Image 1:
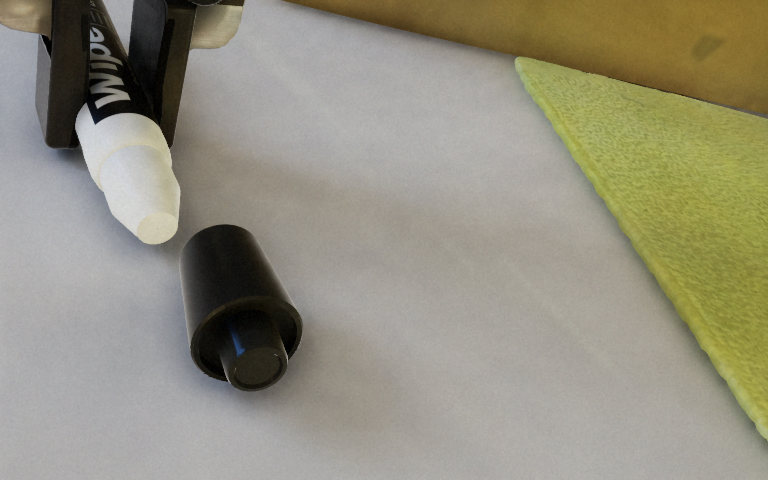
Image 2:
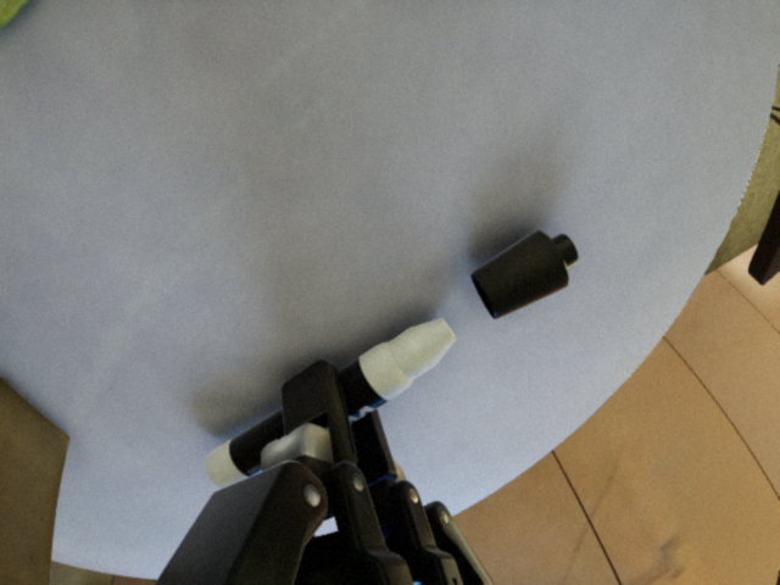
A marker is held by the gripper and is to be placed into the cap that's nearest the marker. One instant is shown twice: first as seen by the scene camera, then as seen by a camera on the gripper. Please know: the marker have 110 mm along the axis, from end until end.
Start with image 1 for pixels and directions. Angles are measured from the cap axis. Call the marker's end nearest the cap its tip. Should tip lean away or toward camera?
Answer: toward
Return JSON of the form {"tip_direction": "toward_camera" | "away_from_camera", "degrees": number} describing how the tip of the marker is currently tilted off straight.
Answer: {"tip_direction": "away_from_camera", "degrees": 6}
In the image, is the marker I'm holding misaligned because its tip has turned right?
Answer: Yes
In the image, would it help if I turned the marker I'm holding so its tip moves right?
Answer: No
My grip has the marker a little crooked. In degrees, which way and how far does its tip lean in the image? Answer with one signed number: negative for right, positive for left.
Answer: -5°
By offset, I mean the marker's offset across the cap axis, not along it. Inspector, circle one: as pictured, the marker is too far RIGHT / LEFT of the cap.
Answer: Left
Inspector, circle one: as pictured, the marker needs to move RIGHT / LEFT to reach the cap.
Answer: Right
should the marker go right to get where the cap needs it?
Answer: yes
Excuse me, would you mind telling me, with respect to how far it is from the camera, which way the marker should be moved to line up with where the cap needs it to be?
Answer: Farther from the camera
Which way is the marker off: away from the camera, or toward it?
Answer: toward
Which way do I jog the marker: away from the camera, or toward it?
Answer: away
